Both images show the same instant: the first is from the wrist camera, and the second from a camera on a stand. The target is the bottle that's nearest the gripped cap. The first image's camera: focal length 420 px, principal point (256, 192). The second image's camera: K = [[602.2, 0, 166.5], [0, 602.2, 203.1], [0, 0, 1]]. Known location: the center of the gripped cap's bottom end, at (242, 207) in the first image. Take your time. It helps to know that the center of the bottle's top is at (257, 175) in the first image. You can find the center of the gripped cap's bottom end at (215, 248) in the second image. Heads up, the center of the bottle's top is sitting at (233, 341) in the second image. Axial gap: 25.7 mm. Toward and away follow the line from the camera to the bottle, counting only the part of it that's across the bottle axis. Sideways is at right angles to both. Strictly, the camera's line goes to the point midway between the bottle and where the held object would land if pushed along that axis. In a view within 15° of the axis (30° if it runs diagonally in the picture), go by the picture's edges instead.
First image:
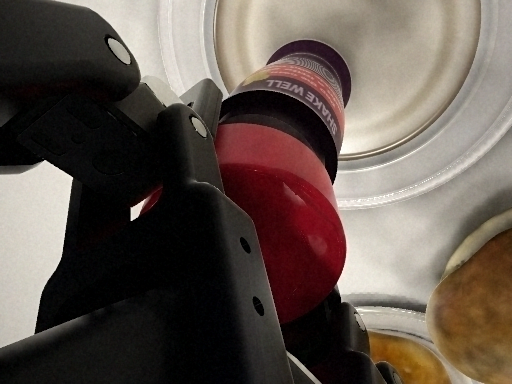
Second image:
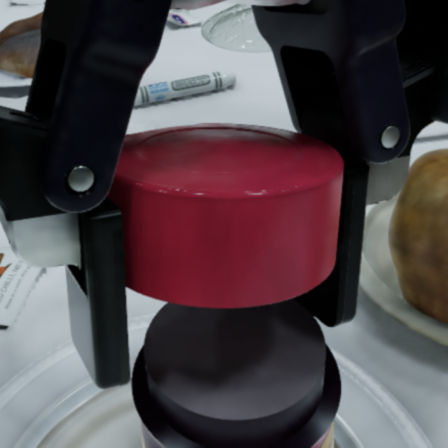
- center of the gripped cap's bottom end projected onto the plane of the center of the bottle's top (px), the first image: (264, 166)
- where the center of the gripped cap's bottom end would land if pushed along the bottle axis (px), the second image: (219, 332)
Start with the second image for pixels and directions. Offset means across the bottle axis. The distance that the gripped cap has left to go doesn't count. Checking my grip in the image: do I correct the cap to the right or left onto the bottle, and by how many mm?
Right, 3 mm
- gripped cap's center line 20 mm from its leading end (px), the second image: (217, 158)
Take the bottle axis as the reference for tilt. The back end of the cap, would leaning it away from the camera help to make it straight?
No
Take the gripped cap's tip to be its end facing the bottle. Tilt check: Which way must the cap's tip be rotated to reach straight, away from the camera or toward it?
The tip must be rotated 13.7° away from the camera.
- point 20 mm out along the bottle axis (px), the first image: (240, 206)
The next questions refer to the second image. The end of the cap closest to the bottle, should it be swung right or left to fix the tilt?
It should be swung right.
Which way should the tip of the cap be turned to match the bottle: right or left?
Right
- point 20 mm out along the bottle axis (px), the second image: (231, 277)
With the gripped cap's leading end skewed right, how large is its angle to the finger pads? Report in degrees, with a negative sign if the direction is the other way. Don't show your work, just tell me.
-0.4
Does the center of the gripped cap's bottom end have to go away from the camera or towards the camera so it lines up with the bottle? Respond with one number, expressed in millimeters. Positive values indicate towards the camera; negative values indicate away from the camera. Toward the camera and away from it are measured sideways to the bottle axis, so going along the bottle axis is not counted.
3
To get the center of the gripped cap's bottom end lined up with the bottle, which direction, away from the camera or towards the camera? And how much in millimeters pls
towards, 3 mm
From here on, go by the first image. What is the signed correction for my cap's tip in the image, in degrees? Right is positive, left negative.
13.4°
